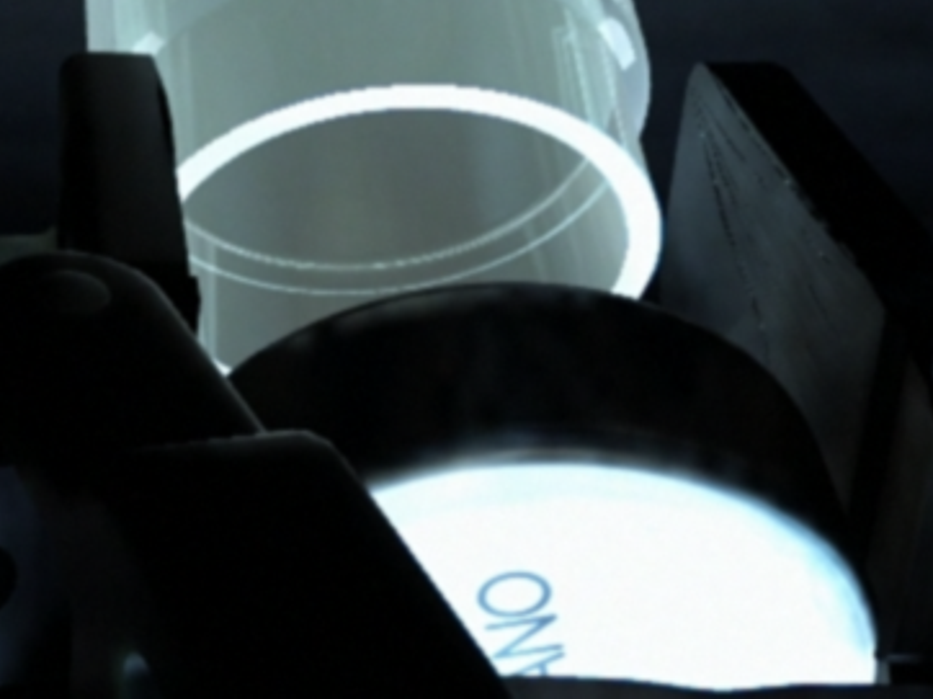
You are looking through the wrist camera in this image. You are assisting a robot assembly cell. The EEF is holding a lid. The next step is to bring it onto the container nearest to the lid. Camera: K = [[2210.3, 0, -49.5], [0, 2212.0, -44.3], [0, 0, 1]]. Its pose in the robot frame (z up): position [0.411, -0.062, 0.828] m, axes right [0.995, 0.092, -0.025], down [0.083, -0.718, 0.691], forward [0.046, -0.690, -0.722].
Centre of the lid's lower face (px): [473, 525]
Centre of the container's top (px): [390, 265]
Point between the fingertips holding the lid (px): [406, 172]
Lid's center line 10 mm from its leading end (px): [499, 652]
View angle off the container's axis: 52°
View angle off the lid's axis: 50°
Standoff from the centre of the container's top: 22 mm
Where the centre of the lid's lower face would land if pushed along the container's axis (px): [429, 260]
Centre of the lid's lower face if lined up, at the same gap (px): [429, 530]

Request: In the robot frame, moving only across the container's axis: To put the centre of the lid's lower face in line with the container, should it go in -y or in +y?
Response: -y

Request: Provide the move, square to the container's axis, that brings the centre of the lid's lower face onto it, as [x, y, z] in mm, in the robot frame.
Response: [-2.7, -0.9, 0.0]

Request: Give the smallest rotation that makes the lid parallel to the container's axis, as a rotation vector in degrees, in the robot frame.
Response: [9, 1, 0]

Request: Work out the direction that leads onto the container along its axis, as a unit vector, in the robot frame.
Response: [0.00, 0.00, -1.00]

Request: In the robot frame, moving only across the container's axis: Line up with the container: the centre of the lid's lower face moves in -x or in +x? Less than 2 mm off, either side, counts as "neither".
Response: -x

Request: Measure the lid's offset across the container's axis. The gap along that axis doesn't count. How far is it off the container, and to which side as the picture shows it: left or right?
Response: 3 mm to the right

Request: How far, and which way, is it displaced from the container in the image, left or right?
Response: 3 mm right

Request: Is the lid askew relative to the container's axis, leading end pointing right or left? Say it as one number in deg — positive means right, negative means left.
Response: -2

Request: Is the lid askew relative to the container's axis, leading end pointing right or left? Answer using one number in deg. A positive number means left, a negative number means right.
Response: 2

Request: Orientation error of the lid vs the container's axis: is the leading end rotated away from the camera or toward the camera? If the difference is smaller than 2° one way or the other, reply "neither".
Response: Away

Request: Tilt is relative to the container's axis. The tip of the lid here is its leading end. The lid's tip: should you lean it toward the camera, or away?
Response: toward
